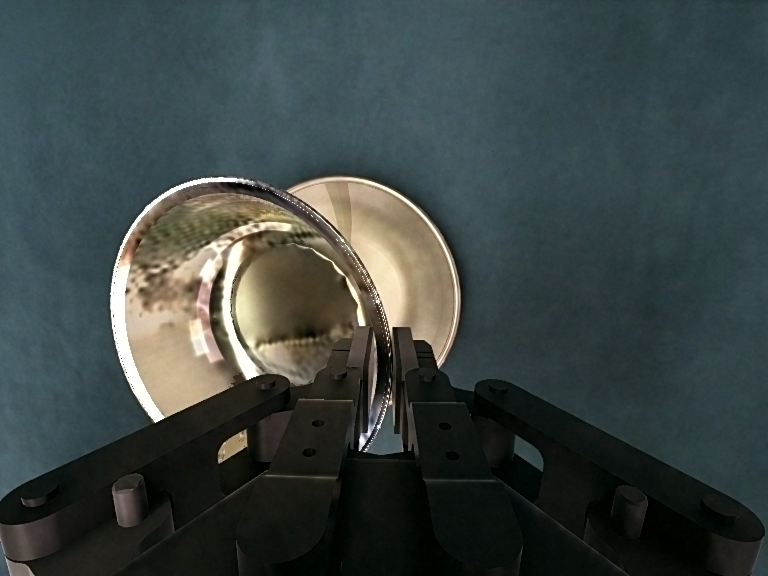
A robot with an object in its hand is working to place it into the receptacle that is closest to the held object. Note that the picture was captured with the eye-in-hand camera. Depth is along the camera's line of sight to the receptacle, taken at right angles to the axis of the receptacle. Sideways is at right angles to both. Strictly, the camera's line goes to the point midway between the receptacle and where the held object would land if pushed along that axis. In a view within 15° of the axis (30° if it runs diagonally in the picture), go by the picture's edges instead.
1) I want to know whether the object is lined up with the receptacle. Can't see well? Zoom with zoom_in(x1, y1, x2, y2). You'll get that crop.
zoom_in(180, 0, 620, 440)
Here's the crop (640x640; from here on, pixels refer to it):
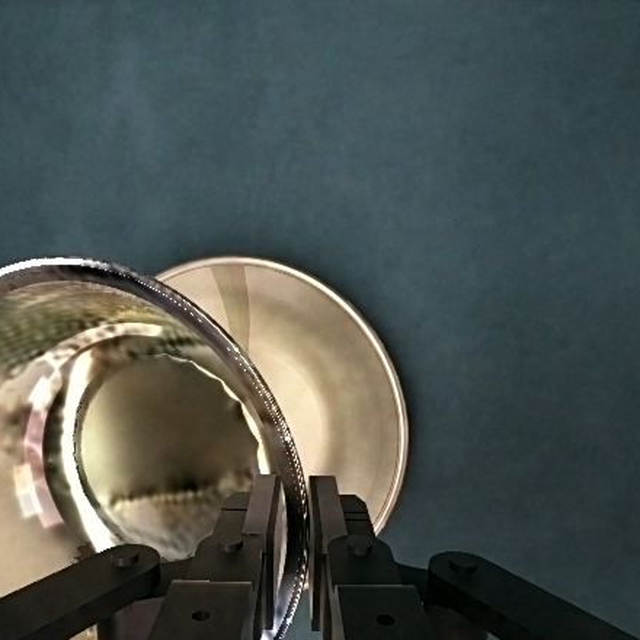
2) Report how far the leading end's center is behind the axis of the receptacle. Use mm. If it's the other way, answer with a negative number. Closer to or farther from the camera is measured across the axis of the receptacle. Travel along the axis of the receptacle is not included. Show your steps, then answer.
Leading end at (165, 459), receptacle at (230, 434)
Gap along the axis ≈ 36.9 mm
Pushed straight in, it lands at (208, 437)
Its miss has a component of 21.4 px away from the viewer
Scale that way ≈ 2.35 px/mm
Offset = 21.4 / 2.35 = 9.1 mm
Answer: 9.1
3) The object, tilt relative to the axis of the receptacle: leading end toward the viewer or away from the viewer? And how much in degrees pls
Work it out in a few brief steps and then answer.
If it were straight, the object would be seen about 30° from end-on
It's seen about 35° from end-on
Its tail end leans 35 - 30 = 5° away from the viewer, so its leading end points toward the viewer
Answer: toward, 5°
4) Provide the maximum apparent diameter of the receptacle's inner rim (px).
332 px
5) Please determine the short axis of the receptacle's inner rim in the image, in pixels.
305 px
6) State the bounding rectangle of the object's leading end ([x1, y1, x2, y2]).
[66, 341, 275, 569]
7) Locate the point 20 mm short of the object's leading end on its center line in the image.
(130, 477)
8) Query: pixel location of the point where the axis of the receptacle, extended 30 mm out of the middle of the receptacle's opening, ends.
(199, 451)
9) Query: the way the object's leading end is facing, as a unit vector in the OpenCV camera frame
[0.32, -0.21, 0.92]
